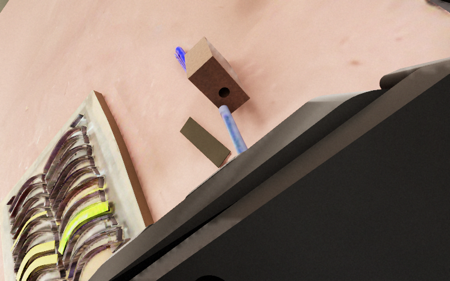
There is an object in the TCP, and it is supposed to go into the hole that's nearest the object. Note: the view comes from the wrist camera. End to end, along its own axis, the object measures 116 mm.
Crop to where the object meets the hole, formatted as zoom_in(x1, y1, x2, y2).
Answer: zoom_in(180, 70, 280, 170)
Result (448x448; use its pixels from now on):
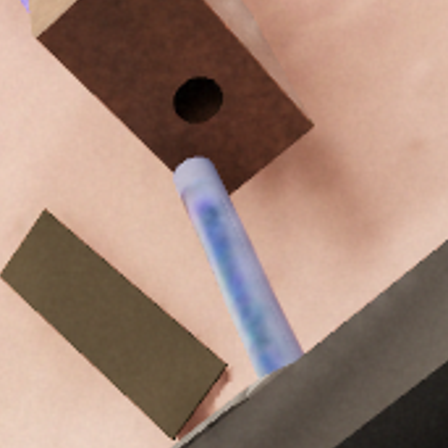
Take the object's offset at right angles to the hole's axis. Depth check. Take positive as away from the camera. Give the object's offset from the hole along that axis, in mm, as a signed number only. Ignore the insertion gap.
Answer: +10.0
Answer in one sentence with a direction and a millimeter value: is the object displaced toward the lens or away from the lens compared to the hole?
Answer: It is displaced 10.0 mm away from the lens.
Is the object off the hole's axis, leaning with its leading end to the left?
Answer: Yes
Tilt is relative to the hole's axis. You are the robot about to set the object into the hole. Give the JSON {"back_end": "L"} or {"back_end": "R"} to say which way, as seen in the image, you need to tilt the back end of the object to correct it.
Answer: {"back_end": "L"}
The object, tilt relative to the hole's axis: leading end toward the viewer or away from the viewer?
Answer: Toward
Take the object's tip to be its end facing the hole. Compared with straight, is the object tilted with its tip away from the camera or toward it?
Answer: It's tilted with its tip toward the camera.
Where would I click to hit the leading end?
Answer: [194, 175]
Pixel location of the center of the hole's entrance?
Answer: [198, 100]
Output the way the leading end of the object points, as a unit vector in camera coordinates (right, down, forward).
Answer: [-0.29, -0.69, 0.66]
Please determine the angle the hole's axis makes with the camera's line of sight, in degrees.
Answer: 27°
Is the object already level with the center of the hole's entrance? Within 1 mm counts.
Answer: No
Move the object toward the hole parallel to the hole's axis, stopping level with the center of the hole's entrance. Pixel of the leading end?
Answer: [188, 160]
